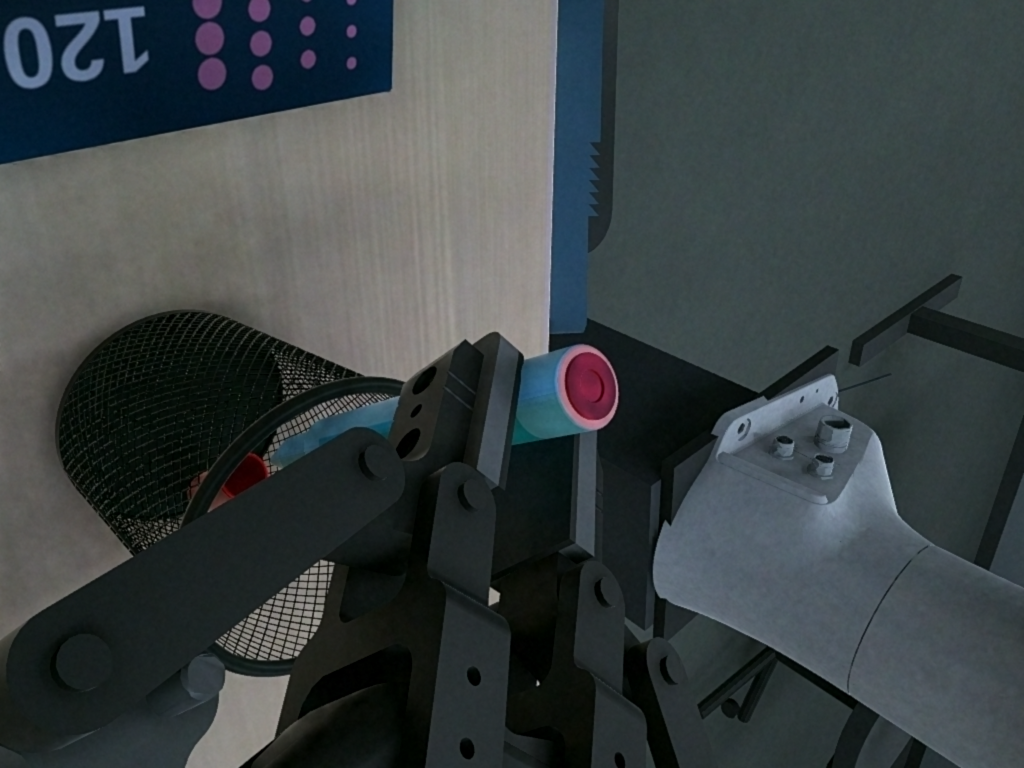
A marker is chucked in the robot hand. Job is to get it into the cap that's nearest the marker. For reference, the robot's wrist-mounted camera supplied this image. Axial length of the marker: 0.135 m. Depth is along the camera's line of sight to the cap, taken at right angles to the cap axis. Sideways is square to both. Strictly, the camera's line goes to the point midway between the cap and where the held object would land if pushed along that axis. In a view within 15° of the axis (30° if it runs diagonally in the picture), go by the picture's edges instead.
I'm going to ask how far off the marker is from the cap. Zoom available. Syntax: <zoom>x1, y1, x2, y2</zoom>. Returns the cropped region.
<zoom>200, 400, 350, 550</zoom>
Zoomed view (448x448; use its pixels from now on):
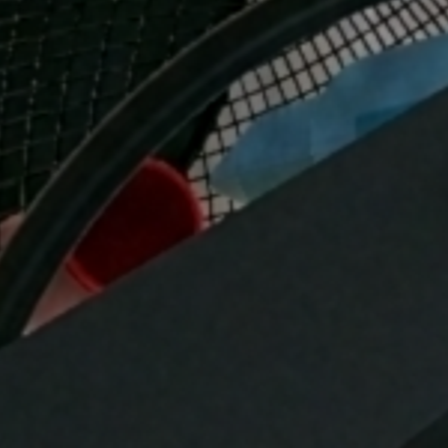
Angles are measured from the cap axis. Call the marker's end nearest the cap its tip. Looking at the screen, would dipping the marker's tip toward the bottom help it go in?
Yes
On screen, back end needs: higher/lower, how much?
Higher, 4.9°
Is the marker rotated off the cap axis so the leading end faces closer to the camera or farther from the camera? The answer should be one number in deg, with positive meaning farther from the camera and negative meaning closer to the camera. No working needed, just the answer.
-3.1
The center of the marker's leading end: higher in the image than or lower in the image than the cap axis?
Higher
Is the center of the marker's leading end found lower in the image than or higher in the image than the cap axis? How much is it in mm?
Higher, 0.7 mm
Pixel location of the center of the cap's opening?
(133, 228)
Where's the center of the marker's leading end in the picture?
(222, 180)
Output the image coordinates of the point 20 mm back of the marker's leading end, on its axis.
(313, 158)
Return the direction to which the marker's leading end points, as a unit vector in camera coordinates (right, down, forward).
[-0.64, 0.17, 0.75]
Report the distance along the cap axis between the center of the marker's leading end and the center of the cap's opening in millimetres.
28.4 mm
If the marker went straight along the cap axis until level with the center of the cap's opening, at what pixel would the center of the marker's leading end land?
(132, 221)
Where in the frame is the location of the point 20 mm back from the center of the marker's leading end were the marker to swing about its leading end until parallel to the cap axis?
(296, 146)
